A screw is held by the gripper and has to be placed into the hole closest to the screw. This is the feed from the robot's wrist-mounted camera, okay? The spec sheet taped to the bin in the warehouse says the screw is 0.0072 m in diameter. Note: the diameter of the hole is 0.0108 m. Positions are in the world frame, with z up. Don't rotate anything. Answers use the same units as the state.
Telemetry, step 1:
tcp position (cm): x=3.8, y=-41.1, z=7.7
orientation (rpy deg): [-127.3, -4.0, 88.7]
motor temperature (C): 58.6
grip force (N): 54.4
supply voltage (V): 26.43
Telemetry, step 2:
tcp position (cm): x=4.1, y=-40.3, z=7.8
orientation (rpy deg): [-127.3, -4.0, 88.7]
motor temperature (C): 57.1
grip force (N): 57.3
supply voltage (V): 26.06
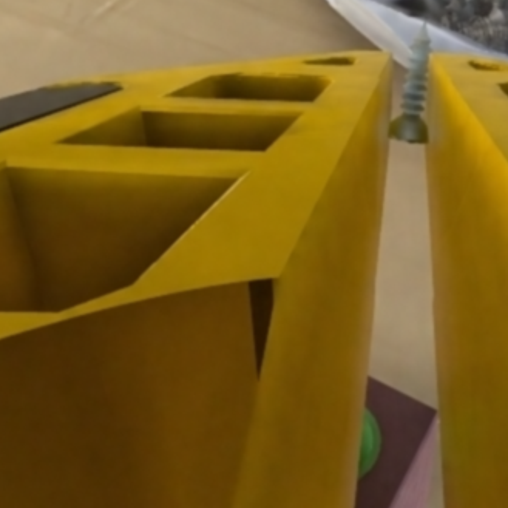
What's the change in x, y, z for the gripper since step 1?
x=0.3, y=0.8, z=0.1
